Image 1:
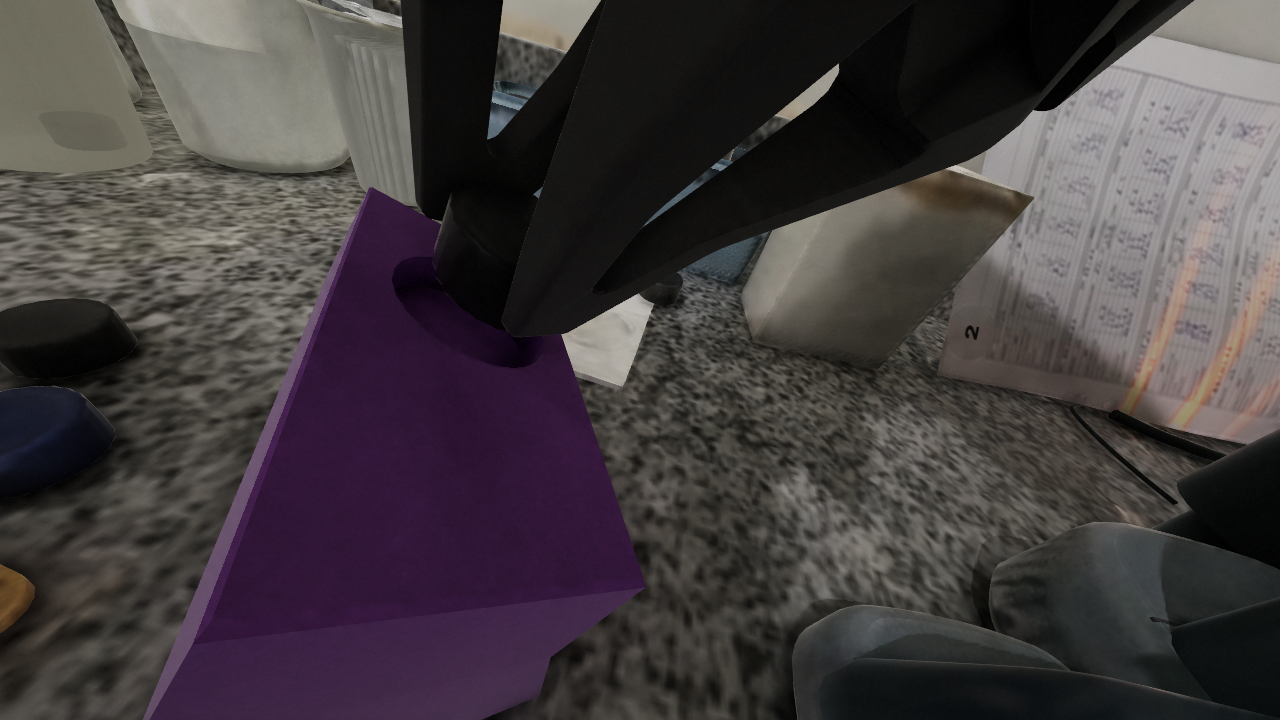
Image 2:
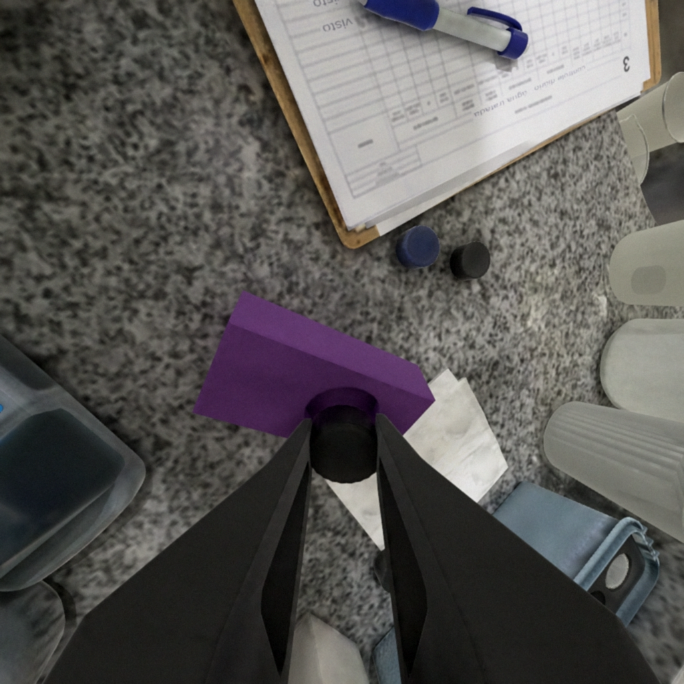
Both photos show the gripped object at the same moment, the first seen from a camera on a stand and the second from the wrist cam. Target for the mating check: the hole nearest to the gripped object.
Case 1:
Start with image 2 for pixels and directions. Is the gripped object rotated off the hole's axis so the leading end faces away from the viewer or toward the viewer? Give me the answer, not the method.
Away
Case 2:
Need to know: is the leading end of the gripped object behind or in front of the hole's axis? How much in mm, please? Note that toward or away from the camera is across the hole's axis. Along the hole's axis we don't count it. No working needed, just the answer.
1.5 mm behind
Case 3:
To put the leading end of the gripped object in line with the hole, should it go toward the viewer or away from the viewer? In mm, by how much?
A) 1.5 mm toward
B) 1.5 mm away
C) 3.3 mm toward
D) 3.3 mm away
A
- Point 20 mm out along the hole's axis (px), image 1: (532, 229)
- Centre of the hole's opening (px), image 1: (477, 309)
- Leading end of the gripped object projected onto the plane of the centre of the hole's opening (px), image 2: (341, 417)
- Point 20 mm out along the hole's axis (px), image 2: (348, 457)
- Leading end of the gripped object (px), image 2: (343, 432)
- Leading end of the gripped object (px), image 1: (504, 283)
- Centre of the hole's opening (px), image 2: (342, 414)
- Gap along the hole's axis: 7.7 mm
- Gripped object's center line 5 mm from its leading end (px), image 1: (515, 264)
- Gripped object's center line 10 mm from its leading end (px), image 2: (343, 450)
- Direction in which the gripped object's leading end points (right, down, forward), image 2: [0.00, -0.34, 0.94]
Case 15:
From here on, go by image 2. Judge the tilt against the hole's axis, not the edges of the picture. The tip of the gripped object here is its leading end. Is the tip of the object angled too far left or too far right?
Too far right
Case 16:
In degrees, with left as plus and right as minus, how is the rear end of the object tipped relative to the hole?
+4°
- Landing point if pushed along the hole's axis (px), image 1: (484, 311)
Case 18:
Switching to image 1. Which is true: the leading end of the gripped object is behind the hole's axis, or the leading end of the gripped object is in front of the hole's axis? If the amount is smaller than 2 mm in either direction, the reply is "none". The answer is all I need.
none
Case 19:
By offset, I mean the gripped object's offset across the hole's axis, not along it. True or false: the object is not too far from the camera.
False
